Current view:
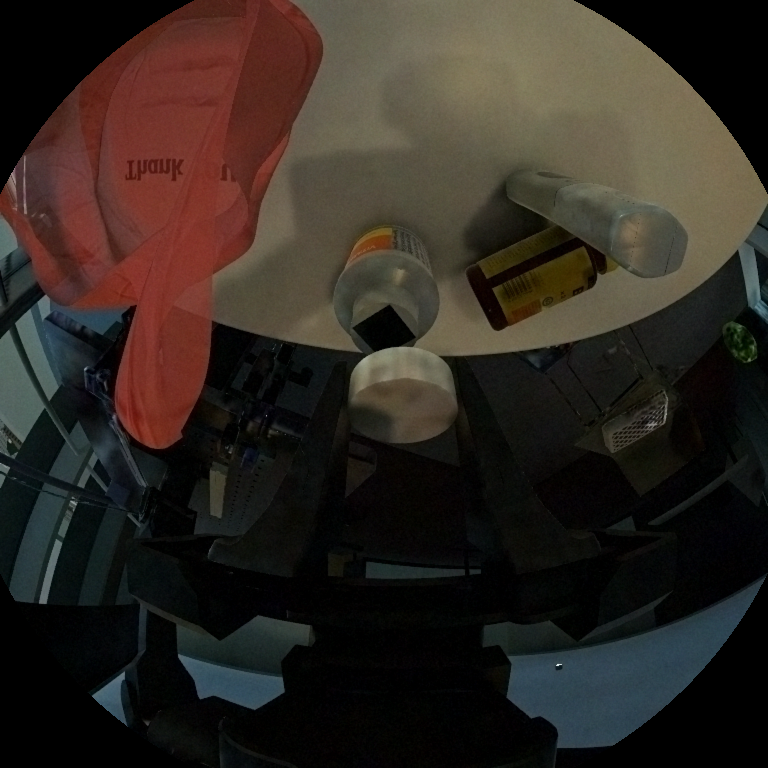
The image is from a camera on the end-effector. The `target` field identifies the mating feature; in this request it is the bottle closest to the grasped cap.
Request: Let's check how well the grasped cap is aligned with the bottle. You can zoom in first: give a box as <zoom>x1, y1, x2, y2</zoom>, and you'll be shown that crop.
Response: <zoom>270, 270, 470, 470</zoom>
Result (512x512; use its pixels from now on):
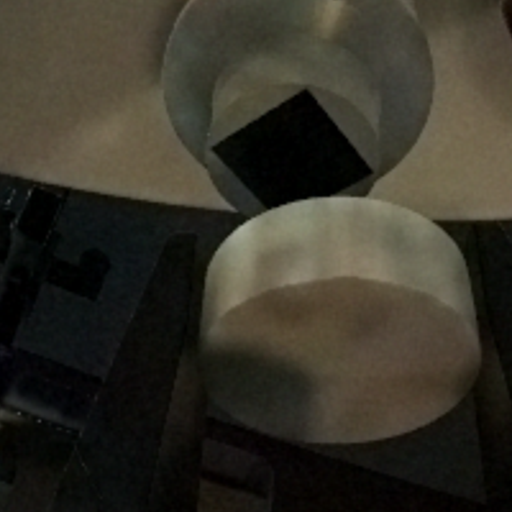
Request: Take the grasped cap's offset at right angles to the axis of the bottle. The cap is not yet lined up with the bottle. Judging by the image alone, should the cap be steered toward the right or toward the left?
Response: Toward the left
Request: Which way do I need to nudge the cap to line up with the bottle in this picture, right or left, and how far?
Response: Left, 7.9 mm
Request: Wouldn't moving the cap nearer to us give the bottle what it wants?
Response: Yes
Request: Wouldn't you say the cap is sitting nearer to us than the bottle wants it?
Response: No
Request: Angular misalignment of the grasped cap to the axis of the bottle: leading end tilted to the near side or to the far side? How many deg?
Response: near side, 5°
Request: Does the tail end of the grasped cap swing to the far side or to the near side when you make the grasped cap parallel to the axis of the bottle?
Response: near side
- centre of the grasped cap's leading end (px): [337, 295]
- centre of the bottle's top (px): [292, 160]
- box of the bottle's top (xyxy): [205, 84, 379, 227]
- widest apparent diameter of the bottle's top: 175 px
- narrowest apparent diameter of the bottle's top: 143 px
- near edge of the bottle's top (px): [292, 82]
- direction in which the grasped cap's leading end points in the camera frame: [0.02, -0.75, 0.66]
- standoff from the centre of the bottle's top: 30.3 mm
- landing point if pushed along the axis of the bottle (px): [336, 177]
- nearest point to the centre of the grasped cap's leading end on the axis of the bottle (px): [284, 276]
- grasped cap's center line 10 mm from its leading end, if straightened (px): [337, 345]
